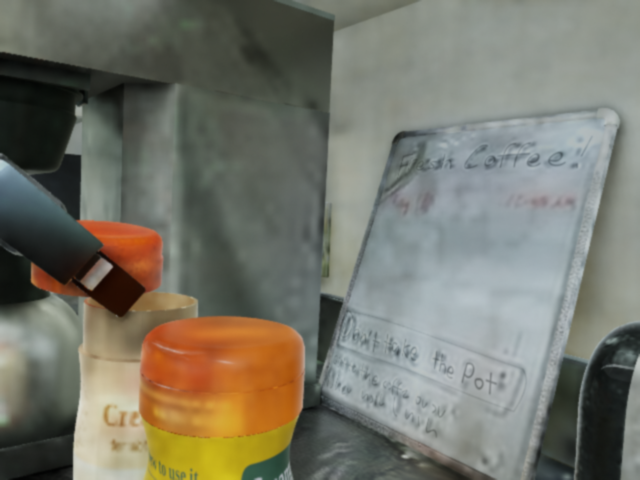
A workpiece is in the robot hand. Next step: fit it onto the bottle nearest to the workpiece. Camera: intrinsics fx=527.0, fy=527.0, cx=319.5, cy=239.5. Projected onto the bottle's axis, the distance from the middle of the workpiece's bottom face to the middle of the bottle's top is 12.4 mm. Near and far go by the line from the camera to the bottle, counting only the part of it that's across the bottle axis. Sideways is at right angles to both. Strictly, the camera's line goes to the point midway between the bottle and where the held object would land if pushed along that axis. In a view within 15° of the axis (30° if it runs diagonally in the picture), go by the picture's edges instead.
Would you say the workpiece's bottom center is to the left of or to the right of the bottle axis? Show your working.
Bottom at [98, 280], bottle at [142, 300]
Gap along the axis ≈ 12.4 mm
Pushed straight on, it lands at [98, 300]
Its miss has a component of 44.5 px to the left
Scale that way ≈ 1.68 px/mm
Offset = 44.5 / 1.68 = 26.5 mm
Final answer: left
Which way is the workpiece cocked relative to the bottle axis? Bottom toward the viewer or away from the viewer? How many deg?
away, 6 degrees
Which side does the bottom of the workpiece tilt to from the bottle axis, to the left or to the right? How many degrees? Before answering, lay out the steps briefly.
Bottom at [98, 280]
30 mm back along its center line: [101, 233]
If it were straight, that would be at [100, 232]
The difference has a component of 1.8 px to the right
At about 1.74 px/mm, that's 1.8 / 1.74 = 1.0 mm
Its rear end leans asin(1.0 / 30) = 2° that way, so its bottom points to the left
Final answer: left, 2 degrees
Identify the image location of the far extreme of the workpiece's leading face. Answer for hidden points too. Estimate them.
[101, 266]
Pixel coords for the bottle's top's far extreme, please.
[141, 291]
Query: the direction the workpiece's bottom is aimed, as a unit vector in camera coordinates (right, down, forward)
[-0.12, 0.98, 0.15]
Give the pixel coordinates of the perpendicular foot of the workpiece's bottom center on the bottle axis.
[143, 281]
